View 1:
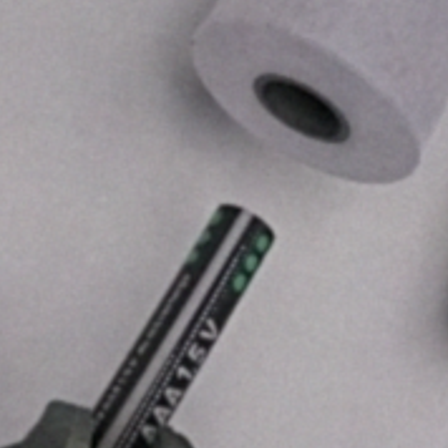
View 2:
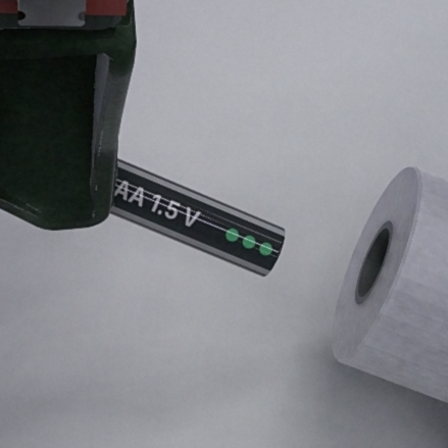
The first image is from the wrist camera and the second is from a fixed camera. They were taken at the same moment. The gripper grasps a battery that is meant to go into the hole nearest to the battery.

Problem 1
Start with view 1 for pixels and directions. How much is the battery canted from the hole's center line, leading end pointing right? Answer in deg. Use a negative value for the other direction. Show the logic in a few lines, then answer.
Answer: Leading end at [247, 220]
30 mm back along its center line: [147, 387]
If it were straight, that would be at [144, 387]
The difference has a component of 3.1 px right
At about 6.97 px/mm, that's 3.1 / 6.97 = 0.4 mm
Its back end leans asin(0.4 / 30) = 1° that way, so its leading end points left
Final answer: -1
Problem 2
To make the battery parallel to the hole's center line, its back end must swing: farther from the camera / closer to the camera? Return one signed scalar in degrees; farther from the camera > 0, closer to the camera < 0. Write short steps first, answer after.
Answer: If it were straight, the battery would be seen about 73° from end-on
It's seen about 70° from end-on
Its back end leans 73 - 70 = 3° closer to the camera, so its leading end points farther from the camera
Final answer: 3
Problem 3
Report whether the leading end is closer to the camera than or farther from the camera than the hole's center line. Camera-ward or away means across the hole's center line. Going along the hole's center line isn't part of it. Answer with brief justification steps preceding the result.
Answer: View 1: leading end at [247, 220], hole at [301, 109]
View 2: leading end at [275, 253], hole at [373, 262]
Let g be the gap along the axis, d the offset away from view 1's camera, and s the offset to the right in view 1
s ≈ 1.9 mm
In view 1 it looks 18.6 mm out along the axis: 0.91 g + 0.42 d = 18.6
In view 2 it looks 5.2 mm across the axis (down is positive): 0.73 d + 0.69 s = 5.2
Solving: g = 18.0 mm, d = 5.3 mm
Final answer: farther
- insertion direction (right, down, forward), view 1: [0.50, -0.76, 0.41]
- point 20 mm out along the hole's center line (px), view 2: [278, 225]
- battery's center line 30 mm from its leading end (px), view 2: [132, 193]
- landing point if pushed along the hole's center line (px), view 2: [361, 286]
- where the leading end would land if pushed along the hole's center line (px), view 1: [304, 127]
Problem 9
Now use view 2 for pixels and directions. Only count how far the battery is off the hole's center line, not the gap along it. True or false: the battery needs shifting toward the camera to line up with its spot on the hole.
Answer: True
